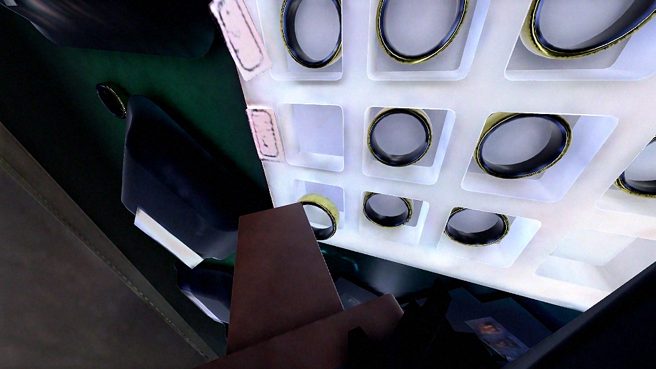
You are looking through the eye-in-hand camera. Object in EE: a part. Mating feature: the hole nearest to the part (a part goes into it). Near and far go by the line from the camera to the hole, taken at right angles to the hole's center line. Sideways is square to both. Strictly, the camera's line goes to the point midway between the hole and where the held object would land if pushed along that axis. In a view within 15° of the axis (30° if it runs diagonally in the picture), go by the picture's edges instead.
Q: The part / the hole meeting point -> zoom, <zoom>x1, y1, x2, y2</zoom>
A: <zoom>260, 160, 370, 270</zoom>
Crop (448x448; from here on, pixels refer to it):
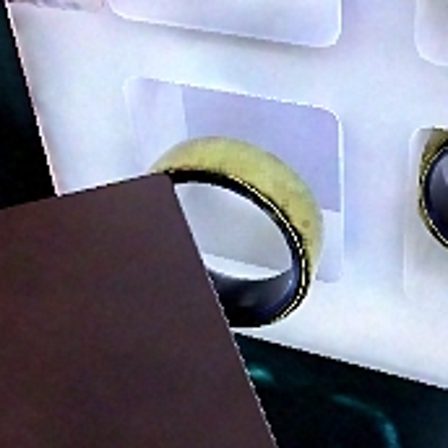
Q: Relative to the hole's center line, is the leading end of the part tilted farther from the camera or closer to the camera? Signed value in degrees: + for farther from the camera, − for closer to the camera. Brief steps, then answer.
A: Leading end at [234, 215]
10 mm back along its center line: [203, 270]
If it were straight, that would be at [199, 274]
The difference has a component of 5.3 px closer to the camera
At about 5.5 px/mm, that's 5.3 / 5.5 = 1.0 mm
Its back end leans asin(1.0 / 10) = 6° that way, so its leading end points farther from the camera
Answer: 6
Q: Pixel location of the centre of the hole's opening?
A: [235, 183]
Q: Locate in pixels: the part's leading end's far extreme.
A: [199, 273]
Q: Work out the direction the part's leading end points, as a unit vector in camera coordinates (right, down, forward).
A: [0.30, -0.49, 0.82]
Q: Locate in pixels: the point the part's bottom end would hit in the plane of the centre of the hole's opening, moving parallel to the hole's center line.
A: [247, 193]
